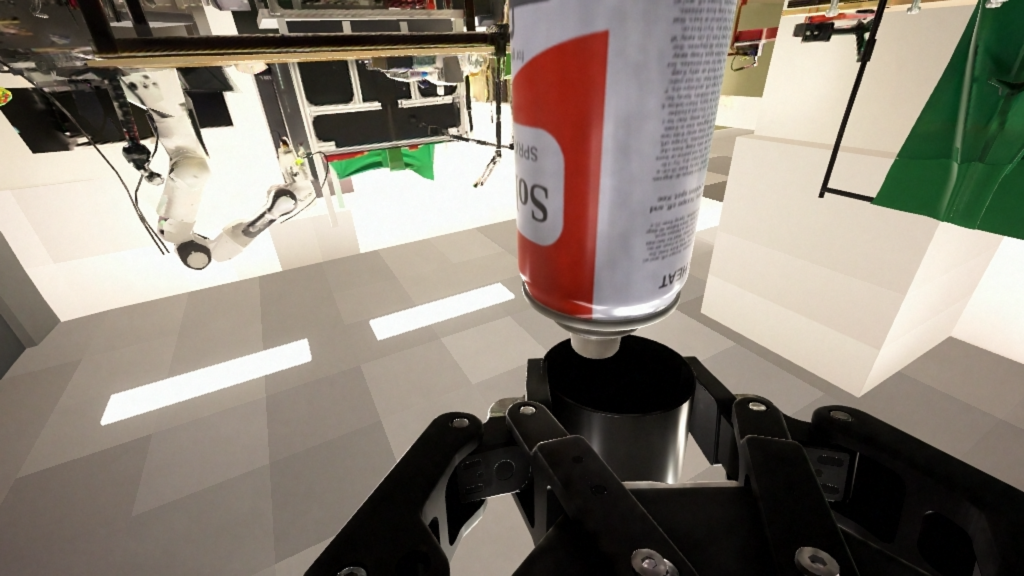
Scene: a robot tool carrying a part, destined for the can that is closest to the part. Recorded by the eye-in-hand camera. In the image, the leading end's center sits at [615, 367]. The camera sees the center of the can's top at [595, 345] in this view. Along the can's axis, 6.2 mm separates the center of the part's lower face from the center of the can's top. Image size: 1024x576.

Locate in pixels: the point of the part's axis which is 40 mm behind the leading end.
[610, 455]

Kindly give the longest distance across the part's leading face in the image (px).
156 px

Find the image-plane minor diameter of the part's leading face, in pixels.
82 px

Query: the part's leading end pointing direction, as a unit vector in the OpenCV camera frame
[-0.04, -0.93, -0.37]

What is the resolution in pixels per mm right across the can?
2.9

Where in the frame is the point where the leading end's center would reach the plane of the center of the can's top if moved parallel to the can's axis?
[617, 353]

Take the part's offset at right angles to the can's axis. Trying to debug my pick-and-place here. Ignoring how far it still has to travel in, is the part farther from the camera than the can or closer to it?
Closer

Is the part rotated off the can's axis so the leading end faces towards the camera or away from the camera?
away
